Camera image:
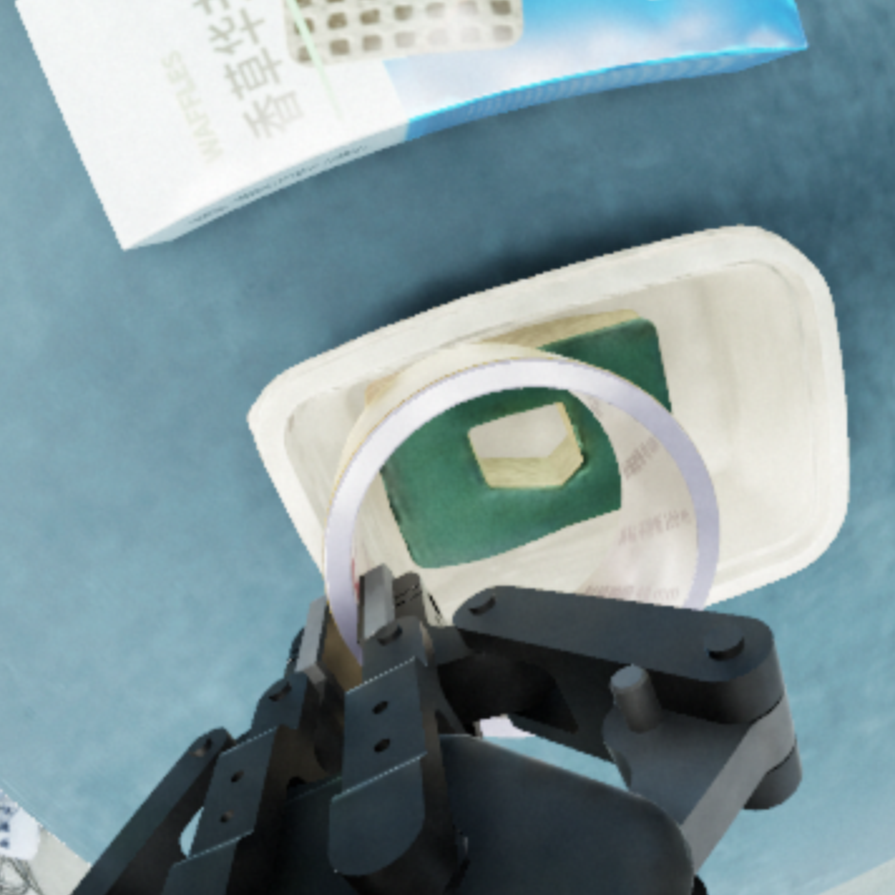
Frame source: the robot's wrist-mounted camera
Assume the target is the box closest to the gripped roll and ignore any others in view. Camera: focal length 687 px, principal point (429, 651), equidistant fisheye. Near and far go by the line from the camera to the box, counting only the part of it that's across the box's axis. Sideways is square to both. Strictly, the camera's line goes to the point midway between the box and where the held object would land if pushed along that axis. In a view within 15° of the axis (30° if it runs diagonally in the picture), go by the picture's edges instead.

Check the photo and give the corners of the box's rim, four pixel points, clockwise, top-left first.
(265, 413), (802, 246), (831, 547), (404, 689)
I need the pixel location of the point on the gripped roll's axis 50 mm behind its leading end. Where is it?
(526, 561)
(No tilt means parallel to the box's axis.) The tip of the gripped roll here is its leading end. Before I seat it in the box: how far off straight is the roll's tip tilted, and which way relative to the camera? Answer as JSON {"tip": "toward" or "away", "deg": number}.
{"tip": "away", "deg": 7}
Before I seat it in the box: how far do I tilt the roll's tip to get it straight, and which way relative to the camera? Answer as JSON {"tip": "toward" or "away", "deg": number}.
{"tip": "toward", "deg": 7}
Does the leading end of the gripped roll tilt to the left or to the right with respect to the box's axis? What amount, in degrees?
Left, 5°
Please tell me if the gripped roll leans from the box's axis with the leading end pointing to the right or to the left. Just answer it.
Left
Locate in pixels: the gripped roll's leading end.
(491, 500)
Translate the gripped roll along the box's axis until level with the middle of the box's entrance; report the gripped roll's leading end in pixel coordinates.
(485, 483)
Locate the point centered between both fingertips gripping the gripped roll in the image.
(369, 625)
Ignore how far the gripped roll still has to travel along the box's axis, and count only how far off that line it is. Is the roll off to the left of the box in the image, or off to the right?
It's off to the left.
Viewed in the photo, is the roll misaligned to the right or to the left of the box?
Left
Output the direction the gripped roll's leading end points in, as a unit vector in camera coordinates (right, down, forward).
[-0.07, -0.47, 0.88]
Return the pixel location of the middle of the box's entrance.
(594, 479)
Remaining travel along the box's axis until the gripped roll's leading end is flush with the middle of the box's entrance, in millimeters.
12.4 mm
